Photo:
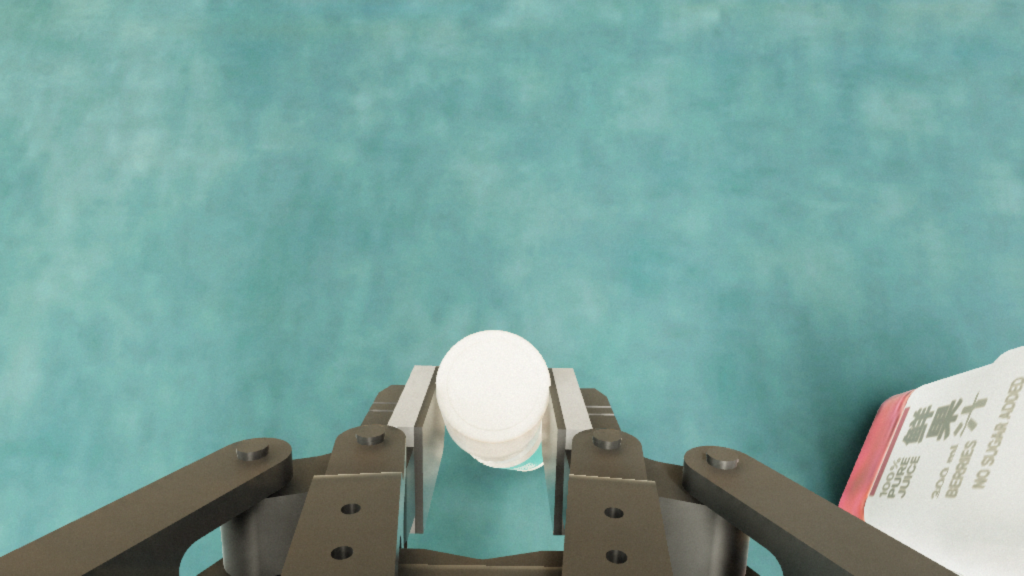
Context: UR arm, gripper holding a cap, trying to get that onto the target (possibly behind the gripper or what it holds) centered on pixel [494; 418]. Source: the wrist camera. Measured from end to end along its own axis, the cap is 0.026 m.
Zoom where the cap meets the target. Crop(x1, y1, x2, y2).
crop(390, 320, 590, 520)
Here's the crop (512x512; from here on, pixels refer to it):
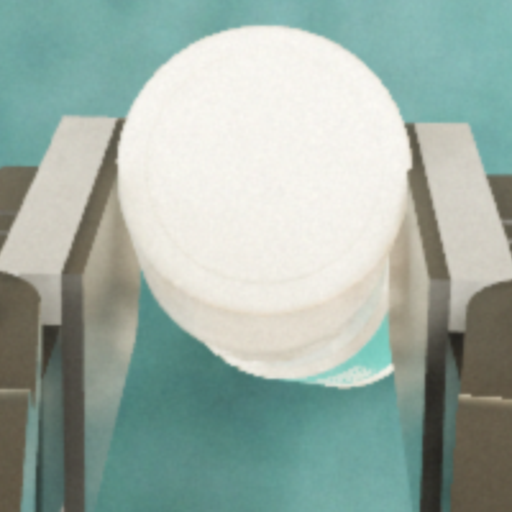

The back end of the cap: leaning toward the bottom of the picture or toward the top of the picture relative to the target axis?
Up

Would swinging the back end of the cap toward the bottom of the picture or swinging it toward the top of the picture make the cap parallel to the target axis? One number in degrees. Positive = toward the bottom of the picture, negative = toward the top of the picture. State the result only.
5

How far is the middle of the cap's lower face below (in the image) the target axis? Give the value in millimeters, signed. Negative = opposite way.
-2

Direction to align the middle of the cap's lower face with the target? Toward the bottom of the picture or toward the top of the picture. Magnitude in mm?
Down, 2 mm

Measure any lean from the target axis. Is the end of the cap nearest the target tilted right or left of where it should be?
left

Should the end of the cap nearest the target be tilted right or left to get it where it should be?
right

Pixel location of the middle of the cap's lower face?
(262, 226)

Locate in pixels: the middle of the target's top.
(268, 251)

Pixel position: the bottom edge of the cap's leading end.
(261, 356)

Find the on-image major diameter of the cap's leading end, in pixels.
254 px

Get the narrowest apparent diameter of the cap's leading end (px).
251 px

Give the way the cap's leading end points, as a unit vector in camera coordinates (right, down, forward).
[-0.03, 0.38, 0.93]

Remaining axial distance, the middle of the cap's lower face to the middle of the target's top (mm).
Hard to tell when looking along the axis: probably 0 to 15 mm. A look from the side would settle it.

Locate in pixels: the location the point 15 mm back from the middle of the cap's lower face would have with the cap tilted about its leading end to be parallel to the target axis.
(238, 208)

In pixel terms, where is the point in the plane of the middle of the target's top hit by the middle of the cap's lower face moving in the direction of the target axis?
(270, 232)

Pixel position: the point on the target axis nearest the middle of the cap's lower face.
(260, 246)
